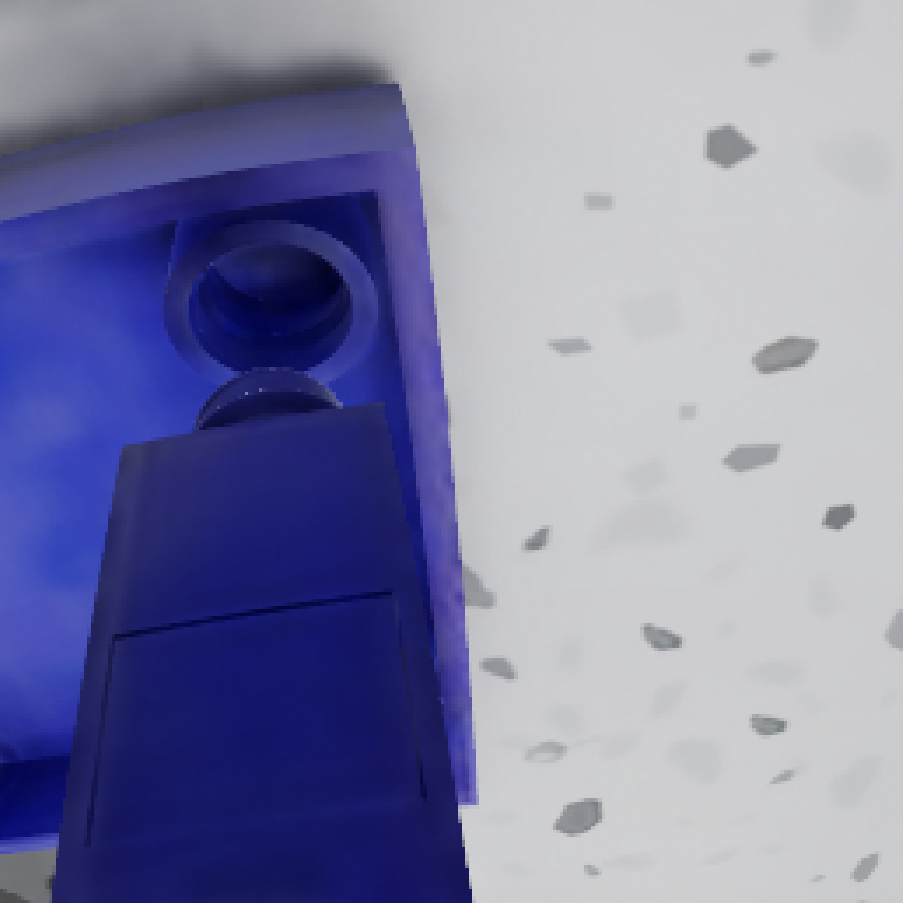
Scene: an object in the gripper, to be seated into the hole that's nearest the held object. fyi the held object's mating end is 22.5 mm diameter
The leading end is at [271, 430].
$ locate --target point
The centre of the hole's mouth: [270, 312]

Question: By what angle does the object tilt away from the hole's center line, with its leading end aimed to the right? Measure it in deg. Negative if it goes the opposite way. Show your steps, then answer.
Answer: Leading end at [271, 430]
50 mm back along its center line: [278, 651]
If it were straight, that would be at [266, 697]
The difference has a component of 10.8 px to the right
At about 9.43 px/mm, that's 10.8 / 9.43 = 1.1 mm
Its tail end leans asin(1.1 / 50) = 1° that way, so its leading end points to the left
Answer: -1
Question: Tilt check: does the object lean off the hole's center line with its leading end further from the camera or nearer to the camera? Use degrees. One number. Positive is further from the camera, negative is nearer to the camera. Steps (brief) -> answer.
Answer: If it were straight, the object would be seen about 35° from end-on
It's seen about 28° from end-on
Its tail end leans 35 - 28 = 7° nearer to the camera, so its leading end points further from the camera
Answer: +7
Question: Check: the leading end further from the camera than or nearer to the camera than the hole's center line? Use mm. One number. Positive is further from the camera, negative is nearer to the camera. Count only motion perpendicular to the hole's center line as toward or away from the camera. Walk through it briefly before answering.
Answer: Leading end at [271, 430], hole at [270, 312]
Gap along the axis ≈ 27.9 mm
Pushed straight in, it lands at [274, 331]
Its miss has a component of 19.1 px further from the camera
Scale that way ≈ 5.33 px/mm
Offset = 19.1 / 5.33 = 3.6 mm
Answer: +3.6
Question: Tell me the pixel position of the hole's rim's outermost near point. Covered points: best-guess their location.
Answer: [272, 242]
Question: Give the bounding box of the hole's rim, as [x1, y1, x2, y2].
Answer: [188, 242, 354, 377]
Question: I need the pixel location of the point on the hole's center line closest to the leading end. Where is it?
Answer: [268, 409]
